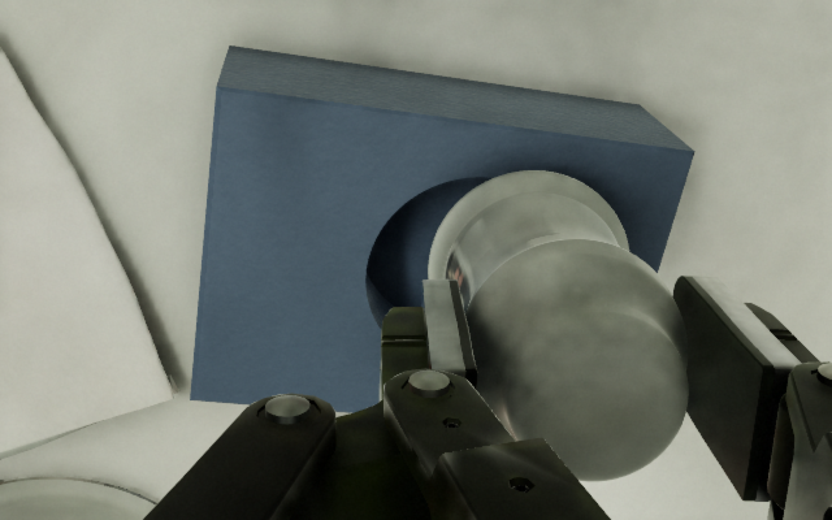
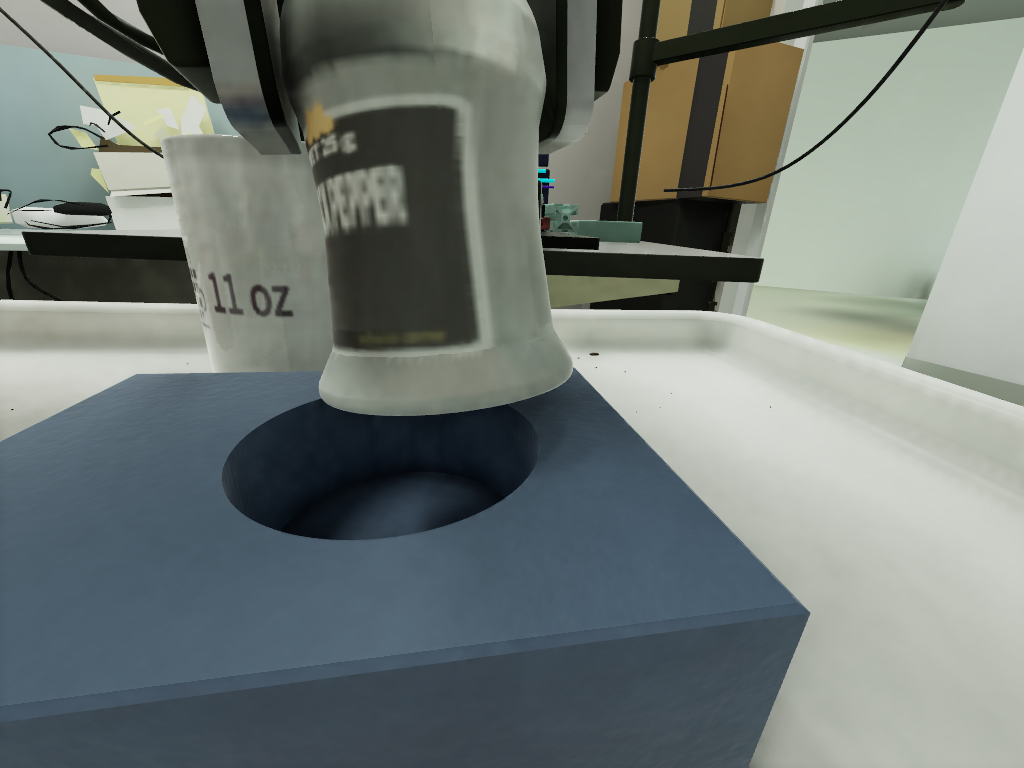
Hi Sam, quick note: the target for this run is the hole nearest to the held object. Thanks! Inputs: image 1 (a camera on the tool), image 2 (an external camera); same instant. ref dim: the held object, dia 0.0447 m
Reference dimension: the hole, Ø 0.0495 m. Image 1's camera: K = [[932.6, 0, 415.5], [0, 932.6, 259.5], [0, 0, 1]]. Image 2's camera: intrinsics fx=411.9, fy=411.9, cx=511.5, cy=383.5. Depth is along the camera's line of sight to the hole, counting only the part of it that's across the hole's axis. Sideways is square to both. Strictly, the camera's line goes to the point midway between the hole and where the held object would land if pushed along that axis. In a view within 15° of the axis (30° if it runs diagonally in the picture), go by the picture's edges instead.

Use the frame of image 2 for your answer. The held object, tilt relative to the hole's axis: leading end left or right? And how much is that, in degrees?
right, 5°

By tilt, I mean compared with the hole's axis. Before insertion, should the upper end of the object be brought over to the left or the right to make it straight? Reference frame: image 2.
right

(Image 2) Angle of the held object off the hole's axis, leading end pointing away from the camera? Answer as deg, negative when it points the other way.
-8

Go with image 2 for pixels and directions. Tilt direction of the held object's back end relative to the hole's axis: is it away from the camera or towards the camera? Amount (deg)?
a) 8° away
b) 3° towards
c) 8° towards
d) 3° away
a

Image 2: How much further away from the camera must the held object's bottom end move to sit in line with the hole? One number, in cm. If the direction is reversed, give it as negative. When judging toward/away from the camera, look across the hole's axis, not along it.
-0.71
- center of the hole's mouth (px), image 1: (472, 278)
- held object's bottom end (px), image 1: (528, 268)
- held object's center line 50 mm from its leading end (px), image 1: (574, 355)
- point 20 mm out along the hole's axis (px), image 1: (488, 319)
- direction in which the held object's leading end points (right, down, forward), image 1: [-0.04, -0.29, 0.96]
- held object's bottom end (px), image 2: (451, 378)
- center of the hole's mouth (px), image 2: (395, 437)
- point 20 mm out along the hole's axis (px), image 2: (387, 323)
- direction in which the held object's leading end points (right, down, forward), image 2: [0.07, 0.97, 0.24]
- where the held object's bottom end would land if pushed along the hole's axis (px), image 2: (452, 416)
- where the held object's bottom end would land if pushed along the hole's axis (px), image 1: (520, 253)

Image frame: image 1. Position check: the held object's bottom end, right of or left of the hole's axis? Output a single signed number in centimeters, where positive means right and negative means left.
1.24

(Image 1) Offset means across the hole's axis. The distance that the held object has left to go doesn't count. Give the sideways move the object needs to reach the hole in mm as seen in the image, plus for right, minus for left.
-12.4 mm
